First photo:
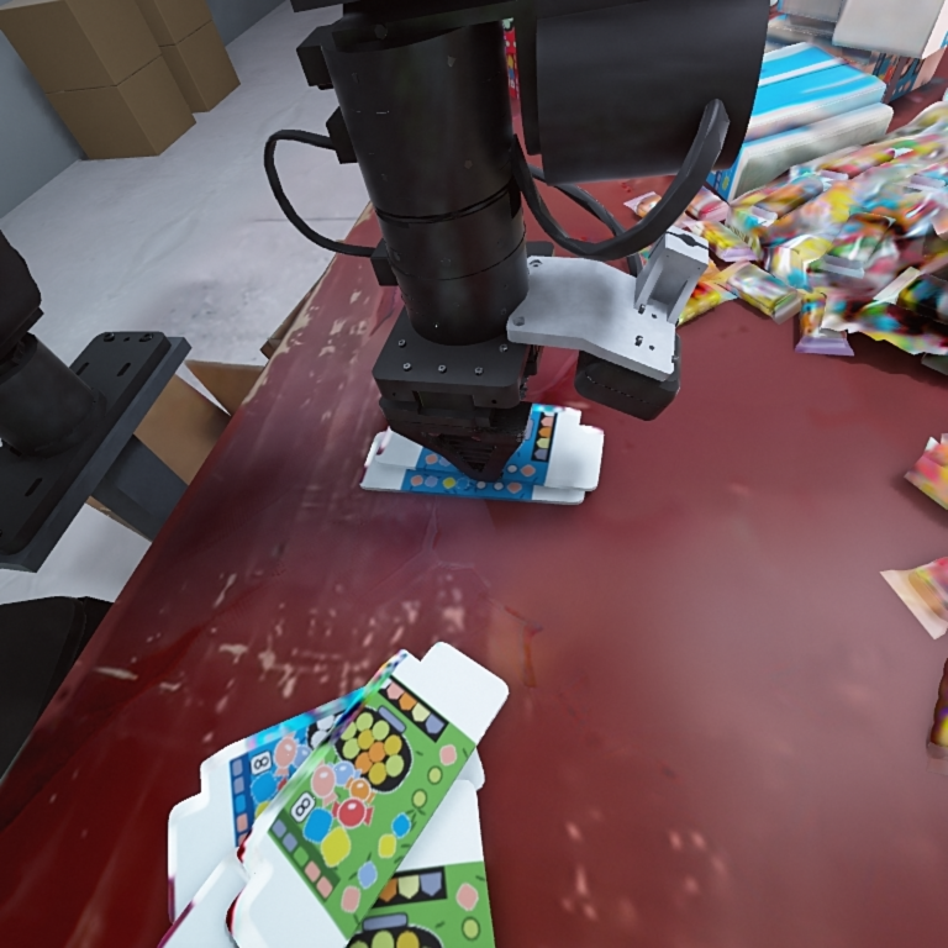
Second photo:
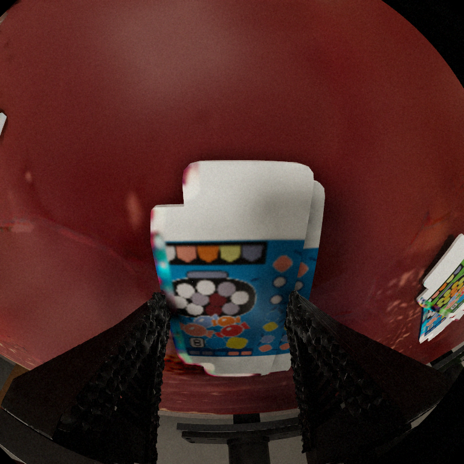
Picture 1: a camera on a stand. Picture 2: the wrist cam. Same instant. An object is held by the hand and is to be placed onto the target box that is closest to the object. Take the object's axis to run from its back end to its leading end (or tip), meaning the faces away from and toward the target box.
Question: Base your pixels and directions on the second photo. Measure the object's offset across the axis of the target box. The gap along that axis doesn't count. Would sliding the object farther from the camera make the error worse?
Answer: No

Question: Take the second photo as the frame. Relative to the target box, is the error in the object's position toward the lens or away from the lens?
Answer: Toward the lens

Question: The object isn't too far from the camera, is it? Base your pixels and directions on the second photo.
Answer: No, it isn't.

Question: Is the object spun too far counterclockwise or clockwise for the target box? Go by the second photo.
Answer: Clockwise

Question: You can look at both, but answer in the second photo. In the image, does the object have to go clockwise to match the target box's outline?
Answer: No.

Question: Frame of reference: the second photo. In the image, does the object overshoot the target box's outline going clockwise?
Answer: Yes.

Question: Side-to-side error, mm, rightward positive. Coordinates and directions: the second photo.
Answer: -11.1 mm

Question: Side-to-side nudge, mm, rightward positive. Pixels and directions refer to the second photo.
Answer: 11.1 mm
